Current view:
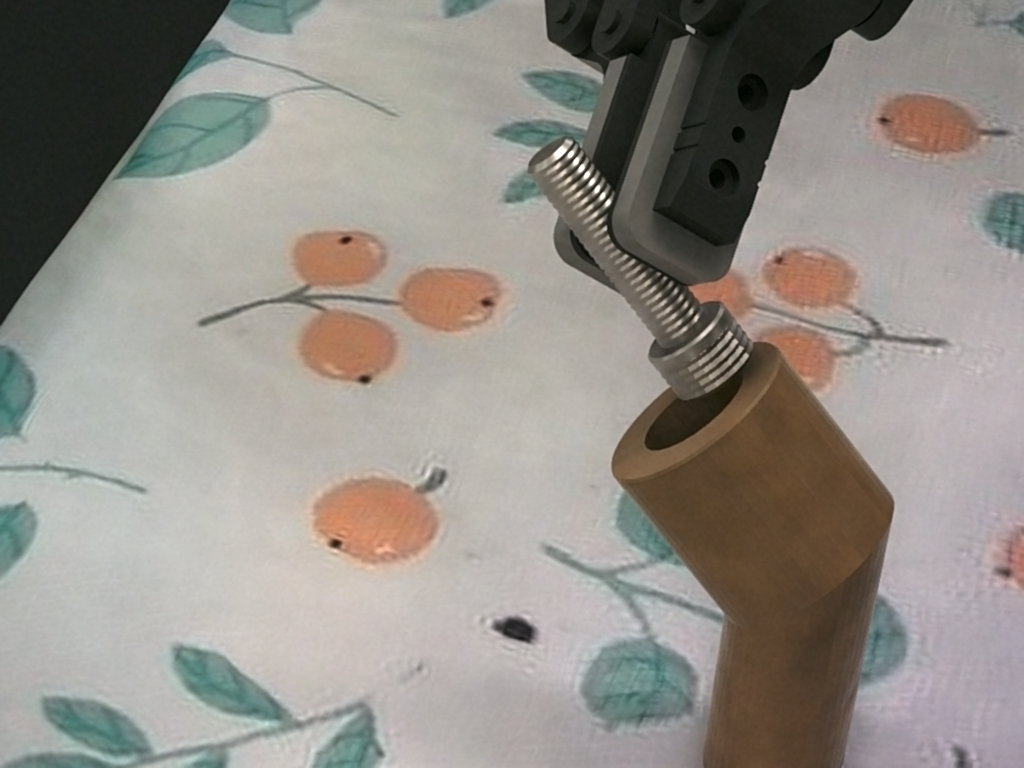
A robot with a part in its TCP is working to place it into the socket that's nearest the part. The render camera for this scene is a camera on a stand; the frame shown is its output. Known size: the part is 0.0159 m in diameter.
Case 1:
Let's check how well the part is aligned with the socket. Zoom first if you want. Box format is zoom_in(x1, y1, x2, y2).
zoom_in(410, 80, 920, 590)
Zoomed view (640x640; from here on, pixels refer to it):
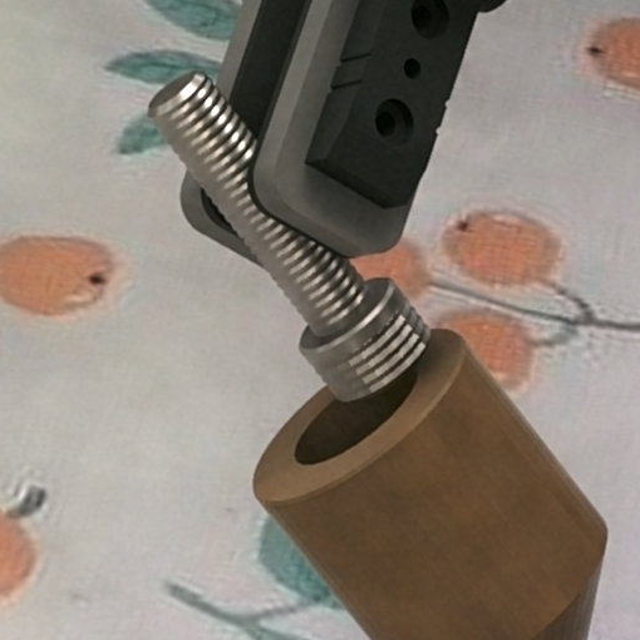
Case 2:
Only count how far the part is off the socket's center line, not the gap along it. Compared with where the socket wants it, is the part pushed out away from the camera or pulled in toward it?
Pushed out
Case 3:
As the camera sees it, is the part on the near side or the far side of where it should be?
the far side
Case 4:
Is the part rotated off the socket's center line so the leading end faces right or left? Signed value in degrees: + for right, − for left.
-1
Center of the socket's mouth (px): [355, 413]
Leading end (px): [386, 367]
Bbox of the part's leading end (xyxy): [338, 329, 434, 406]
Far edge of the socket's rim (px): [340, 393]
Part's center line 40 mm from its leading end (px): [214, 144]
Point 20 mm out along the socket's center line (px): [268, 303]
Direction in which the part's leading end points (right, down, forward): [0.59, 0.74, 0.30]
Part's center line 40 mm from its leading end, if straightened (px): [211, 144]
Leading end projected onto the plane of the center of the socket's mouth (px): [392, 375]
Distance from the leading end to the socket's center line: 8 mm
